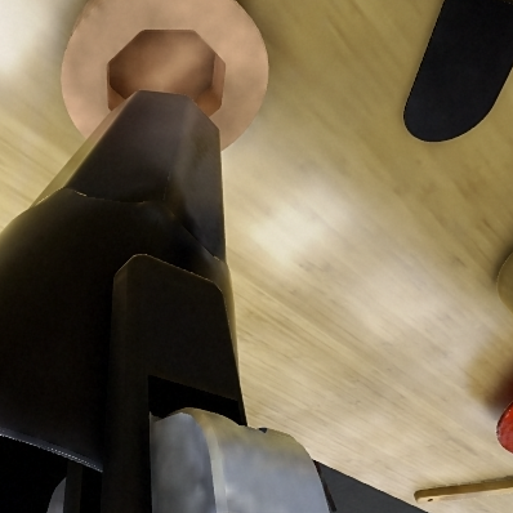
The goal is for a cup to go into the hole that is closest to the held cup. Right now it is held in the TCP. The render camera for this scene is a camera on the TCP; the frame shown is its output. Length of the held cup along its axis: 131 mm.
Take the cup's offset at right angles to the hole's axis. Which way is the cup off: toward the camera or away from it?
Away from the camera, 14.6 mm.
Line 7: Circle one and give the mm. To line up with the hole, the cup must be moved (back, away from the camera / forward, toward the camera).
Forward, toward the camera, 14.6 mm
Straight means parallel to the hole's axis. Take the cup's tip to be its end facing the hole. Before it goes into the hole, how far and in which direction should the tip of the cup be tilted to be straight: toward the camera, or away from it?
3° toward the camera
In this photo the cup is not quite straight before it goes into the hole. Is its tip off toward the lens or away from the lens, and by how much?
Away from the lens, 3°
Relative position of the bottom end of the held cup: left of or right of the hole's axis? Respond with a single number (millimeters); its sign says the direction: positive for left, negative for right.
+6.1
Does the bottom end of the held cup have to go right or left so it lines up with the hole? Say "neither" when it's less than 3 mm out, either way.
Right
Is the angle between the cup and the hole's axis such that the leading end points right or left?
Right
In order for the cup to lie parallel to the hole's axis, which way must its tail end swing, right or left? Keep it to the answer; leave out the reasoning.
Right
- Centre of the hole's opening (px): [165, 86]
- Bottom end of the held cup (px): [161, 141]
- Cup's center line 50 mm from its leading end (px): [135, 219]
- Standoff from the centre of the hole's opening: 23.5 mm
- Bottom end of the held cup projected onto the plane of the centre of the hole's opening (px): [157, 115]
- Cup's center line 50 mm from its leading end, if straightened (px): [172, 222]
